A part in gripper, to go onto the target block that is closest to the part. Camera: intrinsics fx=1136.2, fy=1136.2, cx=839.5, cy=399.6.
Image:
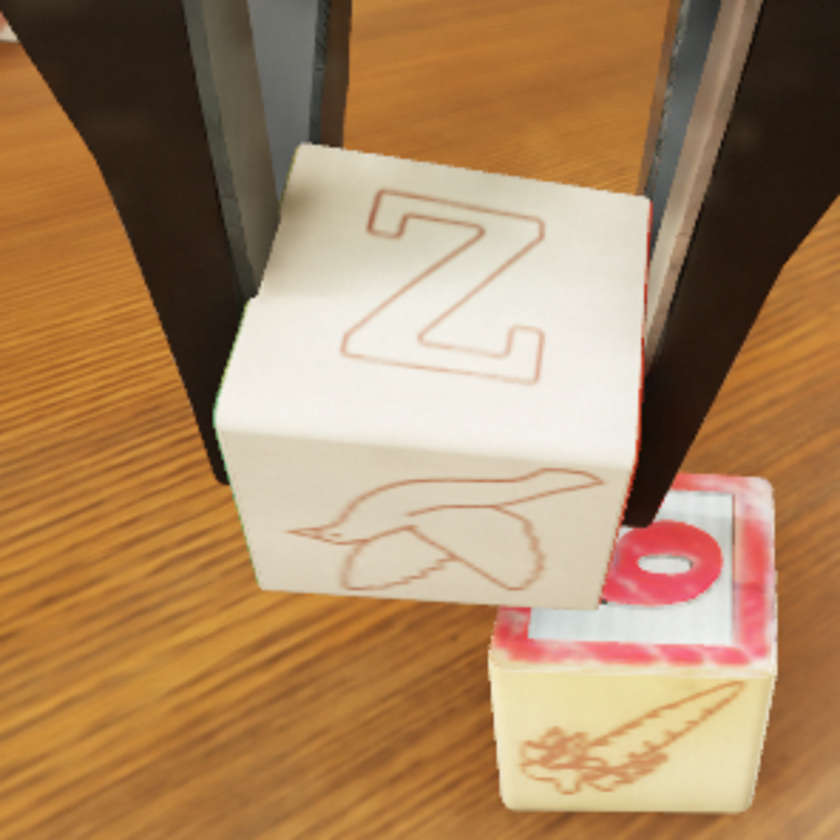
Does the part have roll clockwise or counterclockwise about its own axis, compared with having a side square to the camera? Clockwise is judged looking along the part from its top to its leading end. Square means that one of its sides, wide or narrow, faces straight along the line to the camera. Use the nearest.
Clockwise
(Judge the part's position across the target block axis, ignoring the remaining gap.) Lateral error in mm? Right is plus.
-19.3 mm
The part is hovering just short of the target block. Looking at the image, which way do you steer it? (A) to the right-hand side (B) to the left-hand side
A
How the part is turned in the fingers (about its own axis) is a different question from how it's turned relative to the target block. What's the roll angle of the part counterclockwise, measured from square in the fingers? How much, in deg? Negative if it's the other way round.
0
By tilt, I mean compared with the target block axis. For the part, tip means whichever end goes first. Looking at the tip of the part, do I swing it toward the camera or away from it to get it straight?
Toward
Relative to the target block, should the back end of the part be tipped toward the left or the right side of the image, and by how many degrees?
Toward the left side, 5 degrees
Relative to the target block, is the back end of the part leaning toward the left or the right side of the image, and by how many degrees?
Toward the right side, 5 degrees
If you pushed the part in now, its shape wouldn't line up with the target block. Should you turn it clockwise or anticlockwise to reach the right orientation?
Turn it clockwise.
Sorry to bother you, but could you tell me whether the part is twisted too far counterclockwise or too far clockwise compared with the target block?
Counterclockwise
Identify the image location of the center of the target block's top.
(643, 561)
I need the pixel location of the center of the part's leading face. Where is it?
(455, 474)
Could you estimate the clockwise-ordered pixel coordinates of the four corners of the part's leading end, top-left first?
(324, 341), (615, 376), (598, 618), (258, 596)
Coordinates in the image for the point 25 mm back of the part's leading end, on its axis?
(459, 322)
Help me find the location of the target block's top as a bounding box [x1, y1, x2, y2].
[483, 460, 780, 677]
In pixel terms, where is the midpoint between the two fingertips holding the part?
(451, 485)
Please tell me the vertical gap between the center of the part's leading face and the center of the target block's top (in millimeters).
13.2 mm
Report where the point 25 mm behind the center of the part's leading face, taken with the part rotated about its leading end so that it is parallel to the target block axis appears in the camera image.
(434, 276)
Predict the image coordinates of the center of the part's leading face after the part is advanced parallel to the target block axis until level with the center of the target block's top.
(465, 558)
